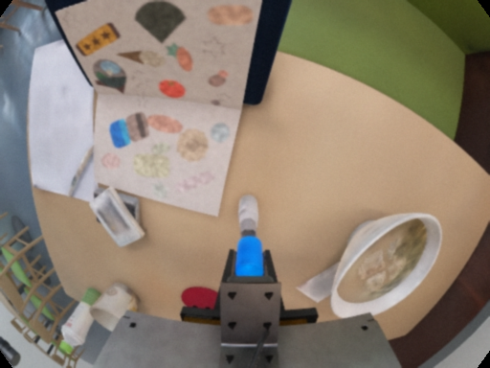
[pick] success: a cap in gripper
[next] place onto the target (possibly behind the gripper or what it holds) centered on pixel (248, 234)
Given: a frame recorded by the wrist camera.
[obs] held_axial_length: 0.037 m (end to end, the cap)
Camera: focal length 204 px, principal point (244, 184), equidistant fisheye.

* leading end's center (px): (249, 245)
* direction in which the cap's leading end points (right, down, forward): [0.02, -0.39, 0.92]
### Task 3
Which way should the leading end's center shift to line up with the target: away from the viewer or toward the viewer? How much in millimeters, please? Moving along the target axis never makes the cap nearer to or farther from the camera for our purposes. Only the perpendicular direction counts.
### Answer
away, 3 mm
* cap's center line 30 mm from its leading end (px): (249, 267)
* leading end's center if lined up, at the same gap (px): (248, 248)
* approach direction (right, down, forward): [0.01, -0.35, 0.94]
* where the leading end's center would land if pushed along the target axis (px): (249, 231)
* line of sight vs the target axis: 34°
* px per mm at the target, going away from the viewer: 0.8
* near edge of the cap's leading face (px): (249, 235)
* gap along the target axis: 24 mm
